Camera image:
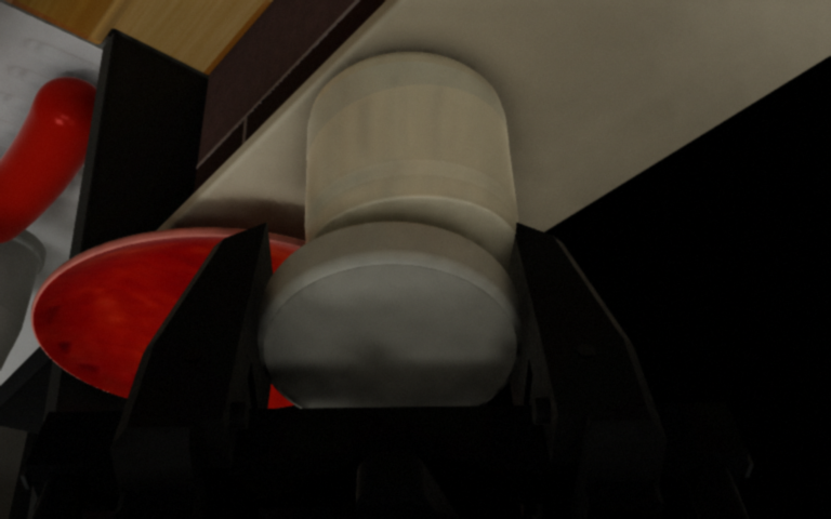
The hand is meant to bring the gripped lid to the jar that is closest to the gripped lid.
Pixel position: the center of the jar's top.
(413, 263)
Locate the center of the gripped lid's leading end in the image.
(390, 317)
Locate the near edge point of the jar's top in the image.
(412, 197)
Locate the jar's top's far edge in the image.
(414, 316)
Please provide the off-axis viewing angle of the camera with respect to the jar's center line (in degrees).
57
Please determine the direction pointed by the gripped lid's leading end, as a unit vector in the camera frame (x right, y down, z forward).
[-0.03, -0.68, 0.73]
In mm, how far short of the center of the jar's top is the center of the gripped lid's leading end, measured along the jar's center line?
10.9 mm
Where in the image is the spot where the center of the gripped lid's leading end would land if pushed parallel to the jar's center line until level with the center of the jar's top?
(388, 265)
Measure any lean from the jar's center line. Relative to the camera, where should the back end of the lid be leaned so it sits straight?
Away from the camera
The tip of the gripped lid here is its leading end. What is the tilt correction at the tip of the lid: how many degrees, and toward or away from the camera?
14° toward the camera
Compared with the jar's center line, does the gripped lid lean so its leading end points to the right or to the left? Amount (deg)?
0 degrees
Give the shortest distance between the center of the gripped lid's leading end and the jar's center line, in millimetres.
4.5
